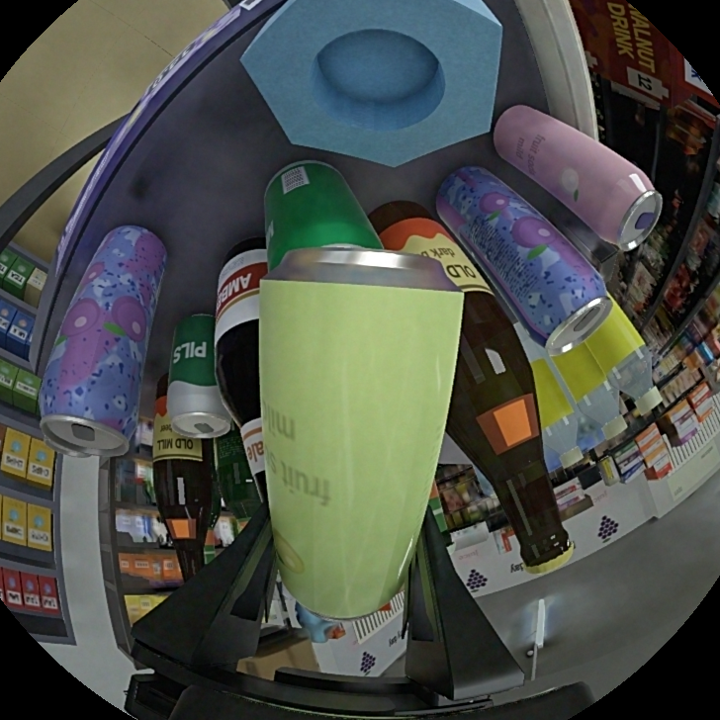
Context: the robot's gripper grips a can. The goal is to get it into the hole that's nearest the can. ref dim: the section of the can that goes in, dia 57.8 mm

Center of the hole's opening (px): (376, 85)
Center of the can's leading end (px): (363, 255)
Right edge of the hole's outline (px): (444, 93)
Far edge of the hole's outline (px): (374, 131)
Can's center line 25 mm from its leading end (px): (358, 340)
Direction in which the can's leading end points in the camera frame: [0.06, -0.98, -0.20]
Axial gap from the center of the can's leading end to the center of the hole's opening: 87.6 mm
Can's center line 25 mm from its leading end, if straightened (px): (357, 341)
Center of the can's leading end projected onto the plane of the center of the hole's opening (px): (374, 83)
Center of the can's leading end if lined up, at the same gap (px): (367, 256)
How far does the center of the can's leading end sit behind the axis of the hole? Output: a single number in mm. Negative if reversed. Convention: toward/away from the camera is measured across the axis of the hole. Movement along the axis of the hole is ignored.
-0.8
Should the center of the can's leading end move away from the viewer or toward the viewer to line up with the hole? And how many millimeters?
0.8 mm away
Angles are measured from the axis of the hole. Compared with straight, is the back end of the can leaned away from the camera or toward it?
Away from the camera
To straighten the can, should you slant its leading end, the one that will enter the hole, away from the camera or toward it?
away
